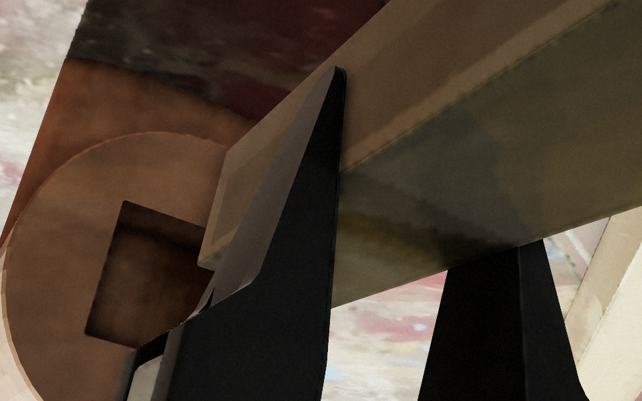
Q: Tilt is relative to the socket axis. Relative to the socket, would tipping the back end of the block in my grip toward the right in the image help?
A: Yes
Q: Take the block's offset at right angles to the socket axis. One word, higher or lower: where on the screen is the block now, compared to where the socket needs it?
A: higher
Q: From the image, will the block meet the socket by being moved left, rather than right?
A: Yes
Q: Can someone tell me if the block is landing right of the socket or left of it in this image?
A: It's landing right of it.
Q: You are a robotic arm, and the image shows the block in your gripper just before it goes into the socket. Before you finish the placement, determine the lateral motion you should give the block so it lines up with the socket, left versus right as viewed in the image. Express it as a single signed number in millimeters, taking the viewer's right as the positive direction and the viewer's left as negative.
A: -8.4 mm
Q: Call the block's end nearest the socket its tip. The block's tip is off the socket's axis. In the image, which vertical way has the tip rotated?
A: Up
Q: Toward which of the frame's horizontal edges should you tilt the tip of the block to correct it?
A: Toward the bottom edge
